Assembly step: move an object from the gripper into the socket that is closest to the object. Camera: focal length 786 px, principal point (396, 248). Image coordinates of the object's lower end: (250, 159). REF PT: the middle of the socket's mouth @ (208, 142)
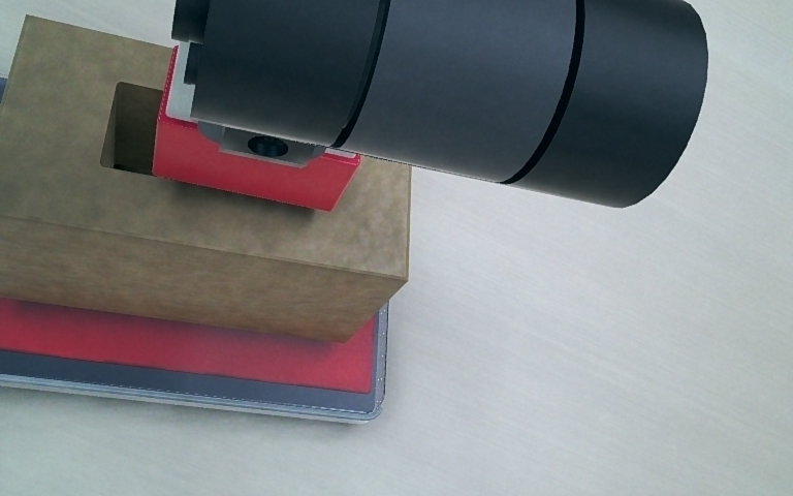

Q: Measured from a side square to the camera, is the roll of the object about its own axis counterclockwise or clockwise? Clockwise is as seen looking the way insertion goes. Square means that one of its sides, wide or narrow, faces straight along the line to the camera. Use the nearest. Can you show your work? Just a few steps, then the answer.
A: Across its bottom, its midline runs from (159, 139) to (336, 177)
Square to the camera, that would run from (162, 129) to (334, 187)
So it's rolled about 8° counterclockwise
So: Counterclockwise
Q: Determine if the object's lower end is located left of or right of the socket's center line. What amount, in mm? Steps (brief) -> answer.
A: Bottom at (250, 159), socket at (208, 142)
Gap along the axis ≈ 5.8 mm
Pushed straight in, it lands at (246, 171)
Its miss has a component of 44.3 px right
Scale that way ≈ 4.65 px/mm
Offset = 44.3 / 4.65 = 9.5 mm
So: 9.5 mm right
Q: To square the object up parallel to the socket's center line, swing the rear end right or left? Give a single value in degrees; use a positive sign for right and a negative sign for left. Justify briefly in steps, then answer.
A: Bottom at (250, 159)
10 mm back along its center line: (258, 136)
If it were straight, that would be at (258, 135)
The difference has a component of 0.6 px left
At about 5.01 px/mm, that's 0.6 / 5.01 = 0.1 mm
Its rear end leans asin(0.1 / 10) = 1° that way, so its bottom points right
So: 1
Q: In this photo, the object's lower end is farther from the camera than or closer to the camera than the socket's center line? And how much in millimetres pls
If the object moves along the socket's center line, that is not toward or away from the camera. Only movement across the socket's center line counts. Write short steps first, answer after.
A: Bottom at (250, 159), socket at (208, 142)
Gap along the axis ≈ 5.8 mm
Pushed straight in, it lands at (246, 171)
Its miss has a component of 16.7 px closer to the camera
Scale that way ≈ 3.93 px/mm
Offset = 16.7 / 3.93 = 4.2 mm
So: 4.2 mm closer
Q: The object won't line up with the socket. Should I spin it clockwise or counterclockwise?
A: Spin it 2° counterclockwise.
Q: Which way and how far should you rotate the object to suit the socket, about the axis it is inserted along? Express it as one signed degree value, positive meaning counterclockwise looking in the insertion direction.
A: +2°
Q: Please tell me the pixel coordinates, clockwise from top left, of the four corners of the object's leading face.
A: (167, 104), (340, 144), (332, 213), (151, 175)
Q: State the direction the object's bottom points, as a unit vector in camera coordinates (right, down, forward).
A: [-0.32, 0.37, 0.87]
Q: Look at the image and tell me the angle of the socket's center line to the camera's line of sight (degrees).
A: 30
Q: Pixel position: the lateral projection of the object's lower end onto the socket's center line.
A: (211, 129)
